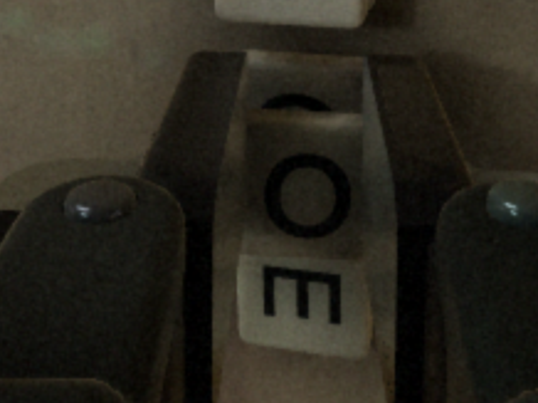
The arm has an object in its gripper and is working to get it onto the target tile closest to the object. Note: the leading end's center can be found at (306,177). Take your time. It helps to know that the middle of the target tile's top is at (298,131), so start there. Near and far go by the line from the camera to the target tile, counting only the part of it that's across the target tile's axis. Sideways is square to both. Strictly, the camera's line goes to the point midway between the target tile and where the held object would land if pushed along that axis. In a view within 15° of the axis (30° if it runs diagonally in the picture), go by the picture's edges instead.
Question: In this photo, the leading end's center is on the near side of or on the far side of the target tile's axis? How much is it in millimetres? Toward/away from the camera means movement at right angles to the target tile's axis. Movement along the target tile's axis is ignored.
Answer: Far side, 3.8 mm
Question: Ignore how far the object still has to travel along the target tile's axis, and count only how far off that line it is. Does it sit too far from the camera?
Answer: Yes.
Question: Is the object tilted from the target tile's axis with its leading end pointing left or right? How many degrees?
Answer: Left, 9°
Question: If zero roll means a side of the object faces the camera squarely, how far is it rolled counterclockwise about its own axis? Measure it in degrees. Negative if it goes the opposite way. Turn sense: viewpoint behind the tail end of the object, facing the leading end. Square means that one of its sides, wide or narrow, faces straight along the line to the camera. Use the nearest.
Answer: 3
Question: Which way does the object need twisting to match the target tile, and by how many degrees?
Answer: Counterclockwise, 3°
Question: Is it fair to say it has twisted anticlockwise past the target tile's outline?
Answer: No
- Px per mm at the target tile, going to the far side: 6.8
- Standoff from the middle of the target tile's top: 2.9 mm
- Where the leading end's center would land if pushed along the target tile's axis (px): (311,167)
